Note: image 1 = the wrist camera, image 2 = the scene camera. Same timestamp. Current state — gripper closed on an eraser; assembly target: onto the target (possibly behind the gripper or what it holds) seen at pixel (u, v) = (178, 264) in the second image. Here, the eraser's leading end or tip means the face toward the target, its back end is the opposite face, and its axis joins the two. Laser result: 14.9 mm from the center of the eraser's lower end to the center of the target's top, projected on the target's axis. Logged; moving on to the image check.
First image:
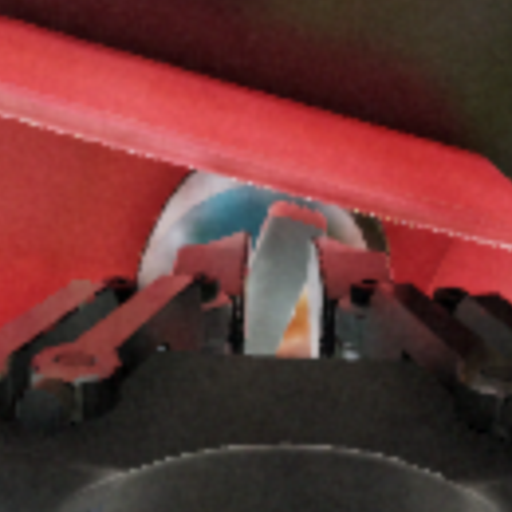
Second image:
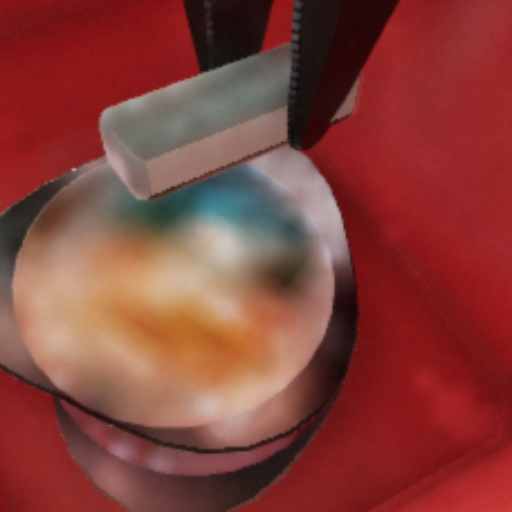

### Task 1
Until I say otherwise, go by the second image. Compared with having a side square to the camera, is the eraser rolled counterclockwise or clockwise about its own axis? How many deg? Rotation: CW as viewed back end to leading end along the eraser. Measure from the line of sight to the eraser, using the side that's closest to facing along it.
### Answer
31° counterclockwise
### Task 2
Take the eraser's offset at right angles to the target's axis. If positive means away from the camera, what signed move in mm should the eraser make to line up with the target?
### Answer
-12.1 mm
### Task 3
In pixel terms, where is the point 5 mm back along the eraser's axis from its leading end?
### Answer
(233, 111)
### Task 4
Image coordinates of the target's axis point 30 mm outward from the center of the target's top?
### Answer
(174, 119)
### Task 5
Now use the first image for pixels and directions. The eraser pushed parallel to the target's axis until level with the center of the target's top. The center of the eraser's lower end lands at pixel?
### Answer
(261, 241)
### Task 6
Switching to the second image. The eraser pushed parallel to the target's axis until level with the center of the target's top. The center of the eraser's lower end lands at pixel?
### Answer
(225, 208)
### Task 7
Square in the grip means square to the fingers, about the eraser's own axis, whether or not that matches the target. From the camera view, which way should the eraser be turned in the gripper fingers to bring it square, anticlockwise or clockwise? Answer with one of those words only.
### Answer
anticlockwise
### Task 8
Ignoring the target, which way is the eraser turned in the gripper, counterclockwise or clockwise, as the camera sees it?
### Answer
It's turned clockwise in the gripper.
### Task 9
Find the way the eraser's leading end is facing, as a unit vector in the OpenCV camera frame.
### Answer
[0.11, 0.60, 0.79]
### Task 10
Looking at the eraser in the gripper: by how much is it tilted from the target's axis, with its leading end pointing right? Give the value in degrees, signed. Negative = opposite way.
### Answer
+6
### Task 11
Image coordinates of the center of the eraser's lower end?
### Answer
(233, 143)
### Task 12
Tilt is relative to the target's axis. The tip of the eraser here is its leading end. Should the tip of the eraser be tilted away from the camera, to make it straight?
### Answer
Yes
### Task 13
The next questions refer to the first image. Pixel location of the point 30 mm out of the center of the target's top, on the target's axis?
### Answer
(293, 363)
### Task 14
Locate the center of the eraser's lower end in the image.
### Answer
(274, 273)
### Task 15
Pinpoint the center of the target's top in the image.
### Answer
(268, 291)
